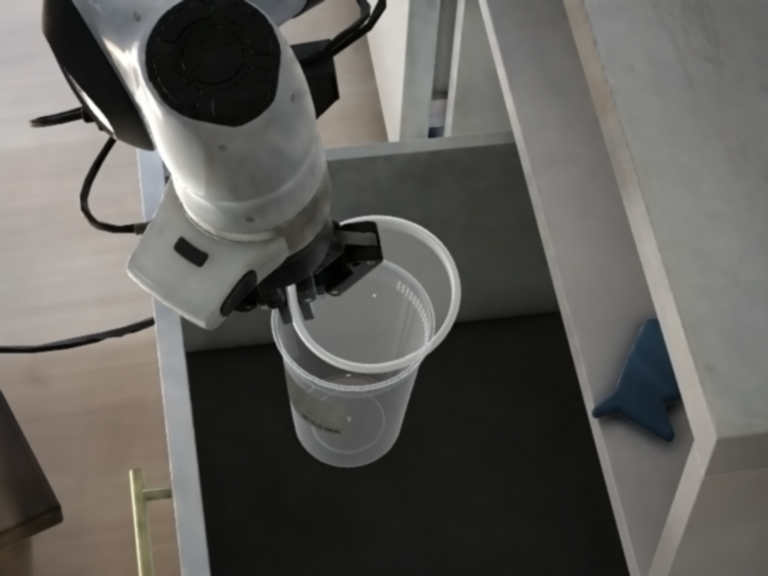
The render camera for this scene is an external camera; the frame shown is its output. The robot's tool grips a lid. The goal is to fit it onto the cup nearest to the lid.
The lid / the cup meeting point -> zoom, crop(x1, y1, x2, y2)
crop(160, 180, 530, 550)
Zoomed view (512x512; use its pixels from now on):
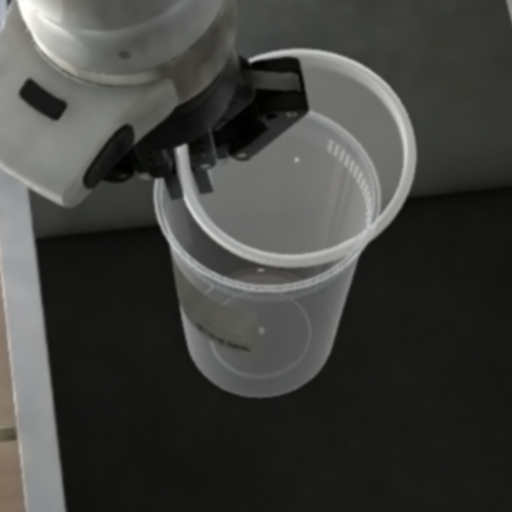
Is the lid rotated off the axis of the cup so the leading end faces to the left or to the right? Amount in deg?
Right, 6 degrees
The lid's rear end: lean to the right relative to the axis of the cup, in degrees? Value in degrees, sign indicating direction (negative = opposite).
-6
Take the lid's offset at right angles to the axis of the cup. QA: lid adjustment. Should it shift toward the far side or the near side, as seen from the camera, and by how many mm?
Far side, 8.5 mm
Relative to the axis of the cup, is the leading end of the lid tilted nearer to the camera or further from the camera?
Further
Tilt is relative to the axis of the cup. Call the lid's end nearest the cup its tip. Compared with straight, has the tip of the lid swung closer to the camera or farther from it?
farther
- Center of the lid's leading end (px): x=296, y=159
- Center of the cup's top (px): x=267, y=193
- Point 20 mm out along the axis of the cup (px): x=268, y=171
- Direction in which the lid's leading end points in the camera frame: [0.08, 0.42, 0.91]
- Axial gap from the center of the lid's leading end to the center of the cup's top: 43.5 mm
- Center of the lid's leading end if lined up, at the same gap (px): x=269, y=144
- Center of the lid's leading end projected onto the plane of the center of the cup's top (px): x=293, y=208
